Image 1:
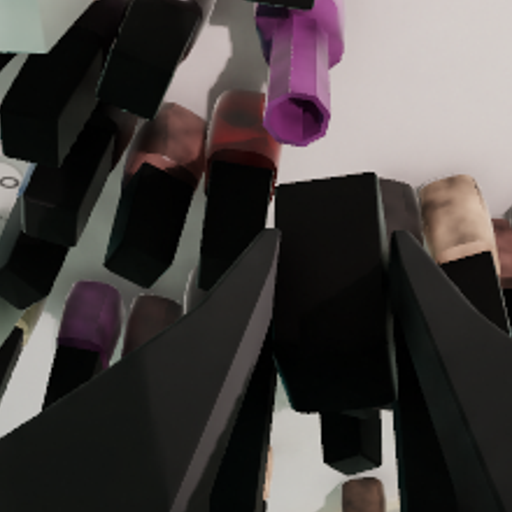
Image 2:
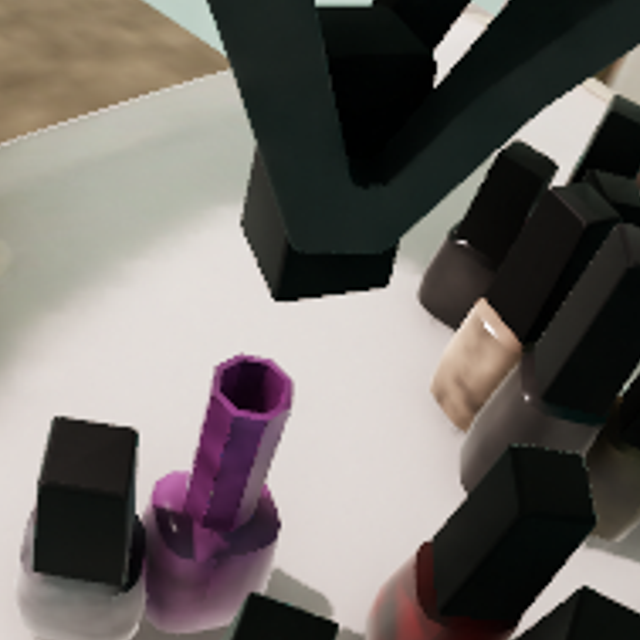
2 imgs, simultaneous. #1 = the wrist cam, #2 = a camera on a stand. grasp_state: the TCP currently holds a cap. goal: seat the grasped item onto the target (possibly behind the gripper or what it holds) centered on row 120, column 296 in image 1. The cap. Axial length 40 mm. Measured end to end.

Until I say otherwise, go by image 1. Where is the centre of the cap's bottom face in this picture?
(332, 218)

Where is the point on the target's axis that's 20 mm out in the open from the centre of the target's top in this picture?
(294, 179)

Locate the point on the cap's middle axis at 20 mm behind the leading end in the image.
(334, 291)

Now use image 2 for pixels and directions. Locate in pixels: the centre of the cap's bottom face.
(313, 252)

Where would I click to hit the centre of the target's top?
(253, 386)

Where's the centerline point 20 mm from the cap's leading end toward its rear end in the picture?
(335, 150)

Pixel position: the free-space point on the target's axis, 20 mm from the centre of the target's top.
(277, 305)

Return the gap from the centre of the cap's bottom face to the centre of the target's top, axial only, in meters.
0.025

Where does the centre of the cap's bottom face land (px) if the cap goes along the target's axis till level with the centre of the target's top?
(280, 355)

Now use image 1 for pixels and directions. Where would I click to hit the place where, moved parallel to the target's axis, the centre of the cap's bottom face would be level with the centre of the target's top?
(329, 142)

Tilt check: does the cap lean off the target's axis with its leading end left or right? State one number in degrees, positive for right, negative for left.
1

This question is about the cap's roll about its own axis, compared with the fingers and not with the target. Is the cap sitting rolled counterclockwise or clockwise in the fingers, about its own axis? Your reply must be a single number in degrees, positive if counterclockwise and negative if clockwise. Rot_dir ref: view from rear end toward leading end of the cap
10

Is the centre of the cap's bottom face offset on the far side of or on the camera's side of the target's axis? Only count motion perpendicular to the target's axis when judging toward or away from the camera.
far side

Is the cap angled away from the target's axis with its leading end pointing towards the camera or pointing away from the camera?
away
